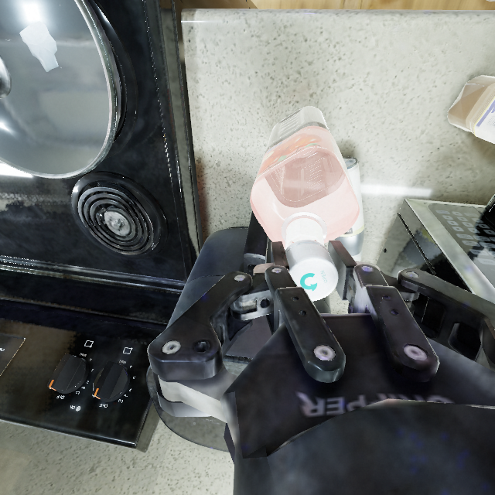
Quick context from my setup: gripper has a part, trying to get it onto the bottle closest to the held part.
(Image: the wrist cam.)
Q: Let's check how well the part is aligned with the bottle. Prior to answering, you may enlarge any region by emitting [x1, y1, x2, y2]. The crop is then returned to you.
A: [260, 200, 360, 300]
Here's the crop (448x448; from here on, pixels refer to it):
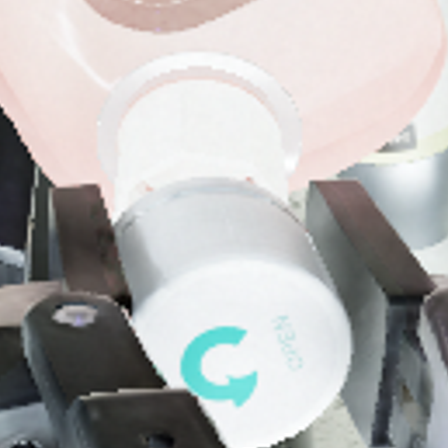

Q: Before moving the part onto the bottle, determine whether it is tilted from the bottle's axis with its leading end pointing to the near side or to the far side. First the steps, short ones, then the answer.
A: Leading end at [203, 272]
20 mm back along its center line: [231, 347]
If it were straight, that would be at [205, 367]
The difference has a component of 17.6 px to the near side
At about 5.63 px/mm, that's 17.6 / 5.63 = 3.1 mm
Its rear end leans asin(3.1 / 20) = 9° that way, so its leading end points to the far side
Final answer: Far side

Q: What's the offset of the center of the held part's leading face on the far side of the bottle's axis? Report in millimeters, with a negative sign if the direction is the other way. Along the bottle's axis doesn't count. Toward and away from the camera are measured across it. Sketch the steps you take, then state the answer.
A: Leading end at [203, 272], bottle at [197, 223]
Gap along the axis ≈ 7.0 mm
Pushed straight on, it lands at [202, 242]
Its miss has a component of 19.1 px to the far side
Scale that way ≈ 5.35 px/mm
Offset = 19.1 / 5.35 = 3.6 mm
Final answer: 3.6

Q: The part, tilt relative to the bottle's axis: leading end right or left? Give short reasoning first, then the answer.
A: Leading end at [203, 272]
20 mm back along its center line: [231, 347]
If it were straight, that would be at [205, 367]
The difference has a component of 25.9 px right
At about 7.84 px/mm, that's 25.9 / 7.84 = 3.3 mm
Its rear end leans asin(3.3 / 20) = 9° that way, so its leading end points left
Final answer: Left
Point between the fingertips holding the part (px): [197, 244]
